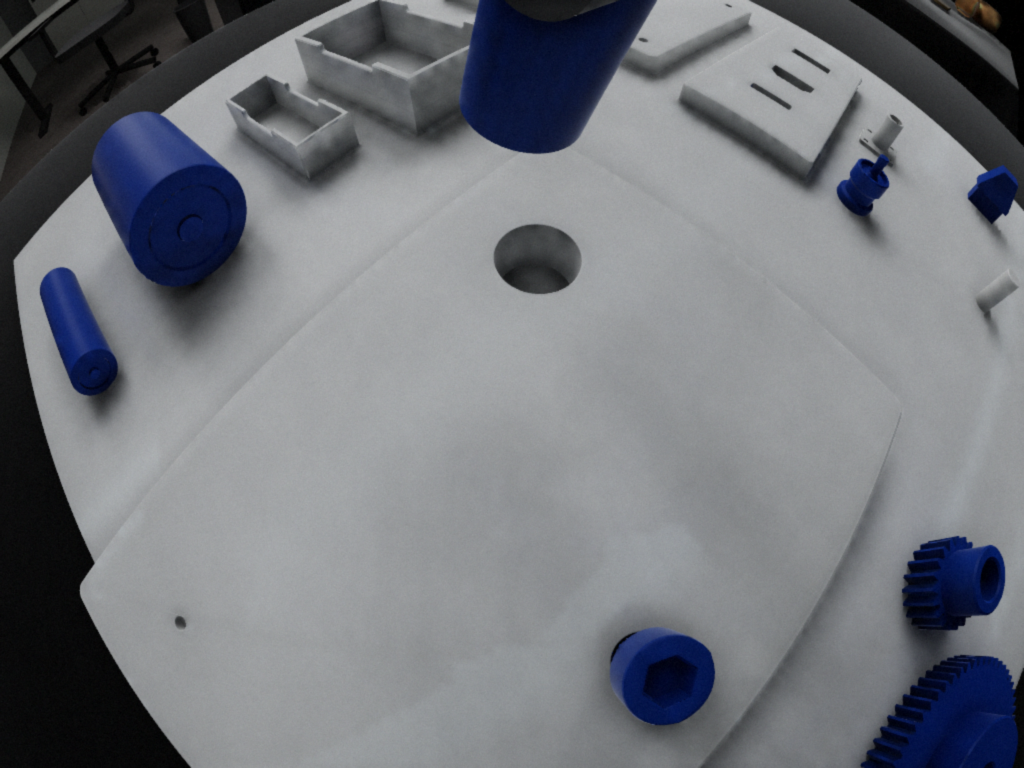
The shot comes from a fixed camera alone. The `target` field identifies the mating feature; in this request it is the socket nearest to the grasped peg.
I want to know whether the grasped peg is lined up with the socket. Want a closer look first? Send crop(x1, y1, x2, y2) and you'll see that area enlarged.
crop(350, 0, 910, 560)
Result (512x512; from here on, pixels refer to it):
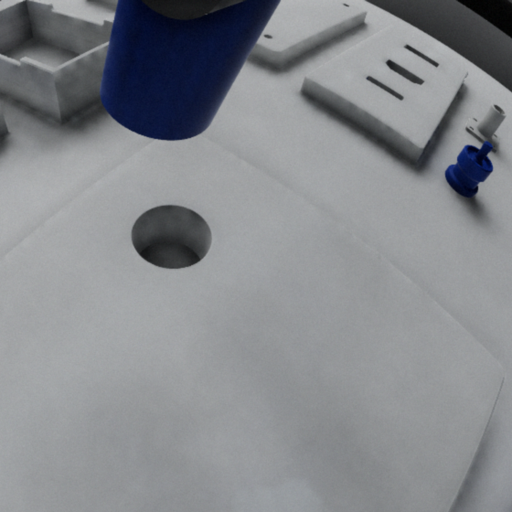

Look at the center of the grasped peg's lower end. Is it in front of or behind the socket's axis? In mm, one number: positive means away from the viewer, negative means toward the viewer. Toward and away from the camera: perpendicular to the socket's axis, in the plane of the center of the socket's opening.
-4.1

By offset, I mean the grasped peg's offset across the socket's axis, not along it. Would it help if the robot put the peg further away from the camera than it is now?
Yes

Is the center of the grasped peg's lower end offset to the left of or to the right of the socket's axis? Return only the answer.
left

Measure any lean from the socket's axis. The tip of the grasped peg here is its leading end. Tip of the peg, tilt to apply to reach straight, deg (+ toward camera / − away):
10°

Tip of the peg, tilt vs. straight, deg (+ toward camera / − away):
-10°

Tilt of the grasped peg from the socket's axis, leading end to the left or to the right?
left

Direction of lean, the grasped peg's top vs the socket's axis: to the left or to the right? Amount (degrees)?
13° right

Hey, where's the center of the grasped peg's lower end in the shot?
[157, 99]

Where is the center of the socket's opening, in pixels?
[171, 234]

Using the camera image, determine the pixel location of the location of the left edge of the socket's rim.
[131, 232]

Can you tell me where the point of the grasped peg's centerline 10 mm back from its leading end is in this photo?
[177, 45]

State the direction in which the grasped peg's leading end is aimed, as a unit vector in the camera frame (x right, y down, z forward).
[-0.22, 0.19, 0.96]

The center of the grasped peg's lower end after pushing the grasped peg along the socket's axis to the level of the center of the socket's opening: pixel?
[153, 249]
